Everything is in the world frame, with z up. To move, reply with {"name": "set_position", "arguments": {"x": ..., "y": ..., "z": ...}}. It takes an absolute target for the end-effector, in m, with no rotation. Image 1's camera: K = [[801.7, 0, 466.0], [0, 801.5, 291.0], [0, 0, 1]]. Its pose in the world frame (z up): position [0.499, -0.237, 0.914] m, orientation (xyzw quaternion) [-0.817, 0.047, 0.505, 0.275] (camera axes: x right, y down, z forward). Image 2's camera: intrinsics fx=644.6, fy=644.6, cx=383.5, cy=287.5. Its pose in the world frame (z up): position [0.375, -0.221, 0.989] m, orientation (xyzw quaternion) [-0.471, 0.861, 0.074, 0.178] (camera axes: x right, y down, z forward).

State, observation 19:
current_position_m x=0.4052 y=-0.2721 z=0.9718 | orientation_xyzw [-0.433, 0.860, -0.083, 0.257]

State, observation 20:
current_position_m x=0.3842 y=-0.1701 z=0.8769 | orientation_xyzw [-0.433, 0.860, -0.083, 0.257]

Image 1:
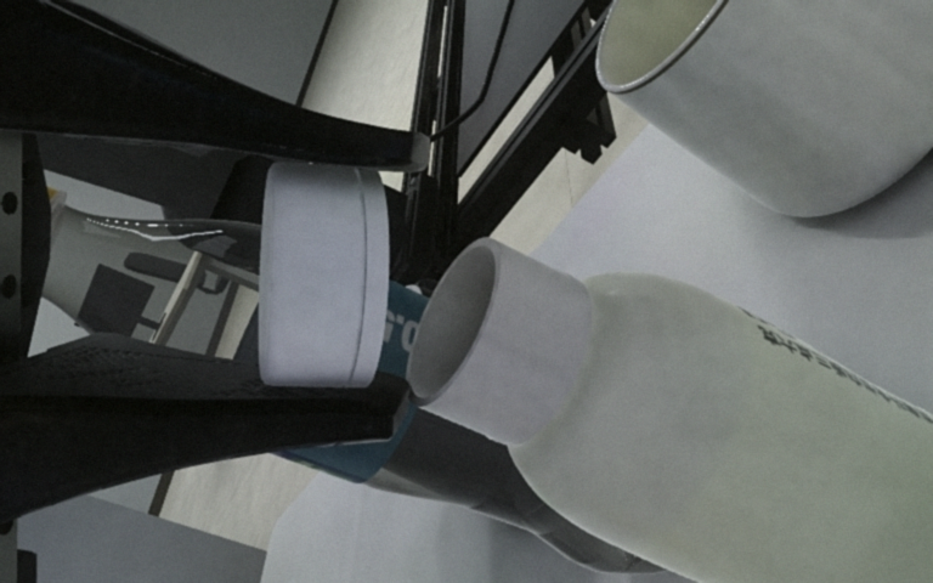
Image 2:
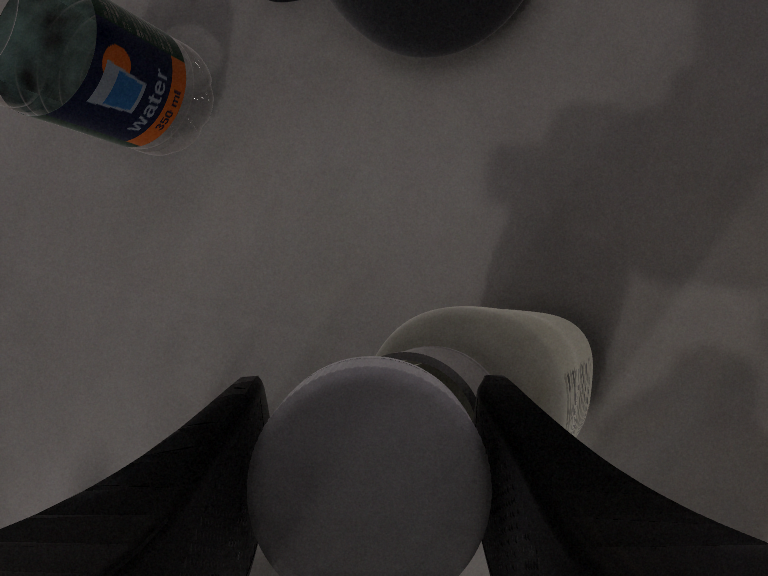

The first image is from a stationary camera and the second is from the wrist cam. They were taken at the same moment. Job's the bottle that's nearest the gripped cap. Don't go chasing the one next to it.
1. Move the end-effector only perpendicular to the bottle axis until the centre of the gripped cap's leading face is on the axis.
{"name": "set_position", "arguments": {"x": 0.3861, "y": -0.1720, "z": 0.8769}}
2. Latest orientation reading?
[-0.433, 0.860, -0.083, 0.257]
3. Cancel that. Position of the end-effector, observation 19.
x=0.4052 y=-0.2721 z=0.9718
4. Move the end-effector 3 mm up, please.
{"name": "set_position", "arguments": {"x": 0.3842, "y": -0.1701, "z": 0.8799}}
